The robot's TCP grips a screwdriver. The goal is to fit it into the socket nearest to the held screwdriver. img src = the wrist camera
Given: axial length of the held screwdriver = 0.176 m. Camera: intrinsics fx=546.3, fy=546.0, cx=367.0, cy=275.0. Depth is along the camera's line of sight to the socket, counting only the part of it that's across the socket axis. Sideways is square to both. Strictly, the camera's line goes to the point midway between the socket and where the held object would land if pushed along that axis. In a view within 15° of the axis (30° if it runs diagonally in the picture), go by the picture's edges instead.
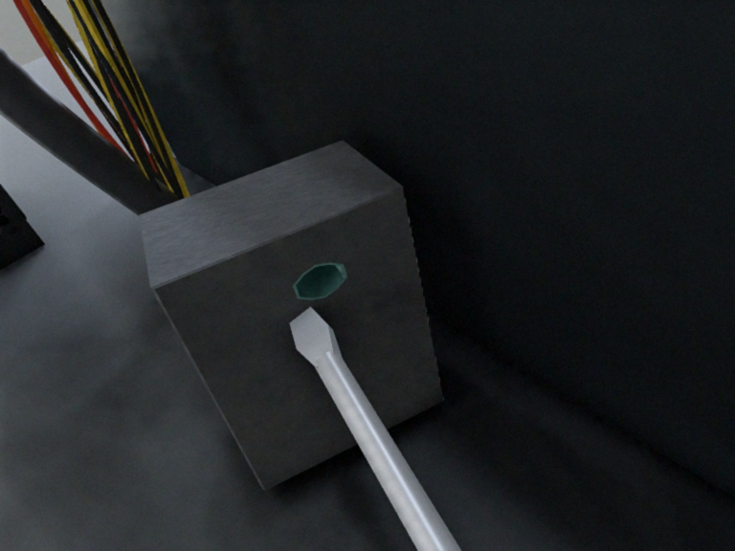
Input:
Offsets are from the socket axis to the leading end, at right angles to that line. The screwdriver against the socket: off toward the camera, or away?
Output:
away
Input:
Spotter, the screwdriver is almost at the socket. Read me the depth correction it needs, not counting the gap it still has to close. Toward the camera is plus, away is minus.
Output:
+4.2 mm
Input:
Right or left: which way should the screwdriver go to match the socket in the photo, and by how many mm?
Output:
Right, 6.7 mm
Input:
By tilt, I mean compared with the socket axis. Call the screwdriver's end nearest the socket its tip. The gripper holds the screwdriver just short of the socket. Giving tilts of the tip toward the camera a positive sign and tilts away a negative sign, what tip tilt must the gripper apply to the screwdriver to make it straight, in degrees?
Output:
-10°
